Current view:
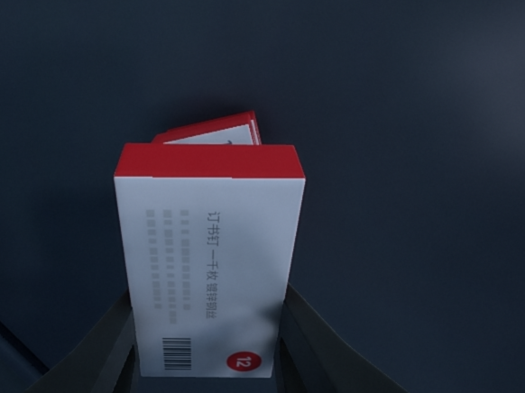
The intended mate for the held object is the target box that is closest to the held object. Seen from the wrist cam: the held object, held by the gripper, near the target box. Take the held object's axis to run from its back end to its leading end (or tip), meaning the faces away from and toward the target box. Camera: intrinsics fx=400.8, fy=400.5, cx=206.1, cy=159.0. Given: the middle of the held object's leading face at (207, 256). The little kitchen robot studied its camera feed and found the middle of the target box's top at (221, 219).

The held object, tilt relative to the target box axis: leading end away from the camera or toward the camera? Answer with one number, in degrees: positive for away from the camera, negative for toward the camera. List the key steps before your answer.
If it were straight, the held object would be seen about 36° from end-on
It's seen about 46° from end-on
Its back end leans 46 - 36 = 10° away from the camera, so its leading end points toward the camera
Answer: -10
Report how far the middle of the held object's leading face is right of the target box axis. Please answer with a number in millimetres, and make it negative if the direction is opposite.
-2.2
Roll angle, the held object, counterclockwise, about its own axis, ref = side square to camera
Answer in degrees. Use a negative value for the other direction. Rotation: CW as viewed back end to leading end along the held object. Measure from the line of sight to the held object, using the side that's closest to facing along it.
-1
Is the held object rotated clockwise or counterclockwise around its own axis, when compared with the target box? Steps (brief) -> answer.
Across its leading end, its midline runs from (137, 255) to (277, 256)
Matched to the target box, that would run from (141, 269) to (276, 242)
So it's rolled about 17° clockwise
Answer: Clockwise
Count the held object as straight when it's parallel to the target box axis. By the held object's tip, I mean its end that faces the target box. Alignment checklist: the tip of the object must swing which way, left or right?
right
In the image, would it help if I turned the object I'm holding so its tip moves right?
Yes
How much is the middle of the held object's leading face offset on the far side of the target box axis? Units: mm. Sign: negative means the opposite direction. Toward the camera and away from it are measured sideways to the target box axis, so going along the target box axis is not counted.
-13.9
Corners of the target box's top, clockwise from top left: (146, 145), (249, 122), (289, 286), (198, 299)
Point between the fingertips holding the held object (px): (206, 298)
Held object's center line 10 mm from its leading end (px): (207, 287)
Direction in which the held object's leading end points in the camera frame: [0.00, -0.53, 0.85]
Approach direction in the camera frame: [0.12, -0.37, 0.92]
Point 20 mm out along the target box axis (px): (216, 251)
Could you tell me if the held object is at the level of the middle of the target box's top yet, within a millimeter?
No
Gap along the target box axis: 42.5 mm
